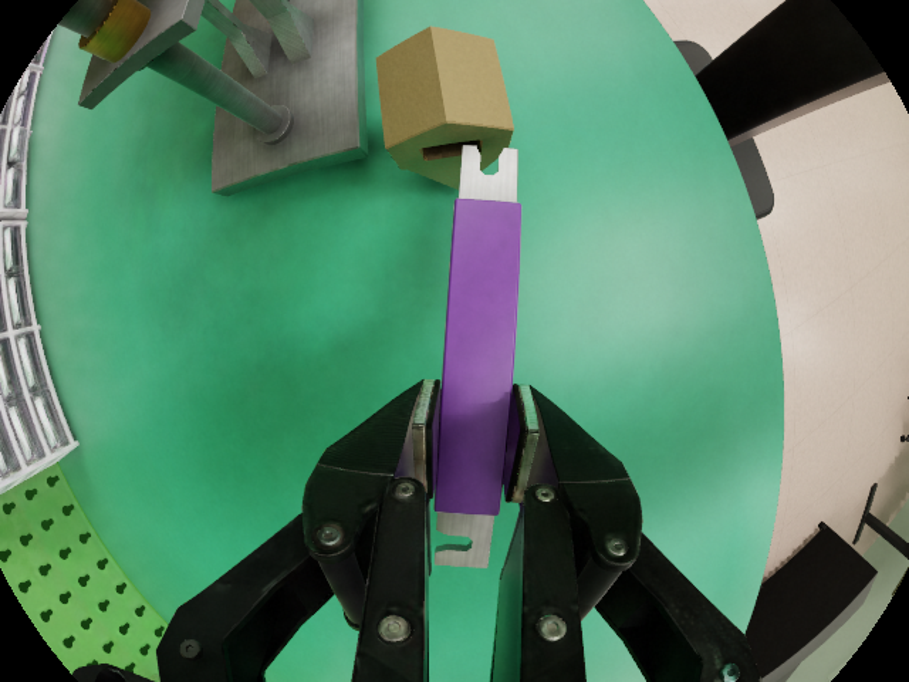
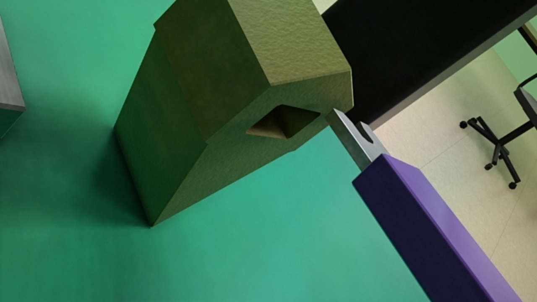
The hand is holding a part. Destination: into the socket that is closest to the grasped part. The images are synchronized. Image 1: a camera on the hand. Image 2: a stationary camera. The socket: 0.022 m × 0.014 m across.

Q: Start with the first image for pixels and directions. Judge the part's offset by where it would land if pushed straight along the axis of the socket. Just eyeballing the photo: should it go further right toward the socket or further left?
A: It should go further left.

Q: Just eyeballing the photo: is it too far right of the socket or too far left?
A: It's too far right.

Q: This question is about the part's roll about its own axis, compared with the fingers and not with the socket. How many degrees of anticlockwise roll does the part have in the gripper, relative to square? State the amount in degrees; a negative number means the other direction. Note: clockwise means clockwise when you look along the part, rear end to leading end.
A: 0

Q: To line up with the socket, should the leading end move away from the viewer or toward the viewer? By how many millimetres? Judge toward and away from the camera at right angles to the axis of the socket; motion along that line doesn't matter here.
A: Away, 11 mm

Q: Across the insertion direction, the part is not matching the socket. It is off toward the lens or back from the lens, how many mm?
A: Toward the lens, 11 mm.

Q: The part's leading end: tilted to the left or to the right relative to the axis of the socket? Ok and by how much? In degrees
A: Right, 11 degrees

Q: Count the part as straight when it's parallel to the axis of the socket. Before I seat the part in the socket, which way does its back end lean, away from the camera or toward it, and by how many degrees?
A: Toward the camera, by 11 degrees.

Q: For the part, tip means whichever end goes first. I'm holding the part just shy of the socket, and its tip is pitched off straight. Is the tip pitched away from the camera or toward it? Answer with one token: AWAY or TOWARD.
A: AWAY
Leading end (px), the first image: (489, 149)
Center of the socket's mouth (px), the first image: (451, 150)
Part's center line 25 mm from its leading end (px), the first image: (486, 218)
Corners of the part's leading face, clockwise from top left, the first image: (462, 144), (518, 148), (516, 154), (462, 150)
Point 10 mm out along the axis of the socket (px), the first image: (455, 175)
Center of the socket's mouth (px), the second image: (284, 122)
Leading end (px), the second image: (346, 121)
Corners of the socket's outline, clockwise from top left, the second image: (243, 133), (279, 103), (323, 113), (288, 139)
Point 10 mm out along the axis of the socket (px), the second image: (299, 152)
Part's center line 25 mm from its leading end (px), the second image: (392, 185)
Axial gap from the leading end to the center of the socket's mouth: 6 mm
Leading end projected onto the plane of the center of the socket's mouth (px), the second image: (337, 104)
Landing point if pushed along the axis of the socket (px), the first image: (487, 133)
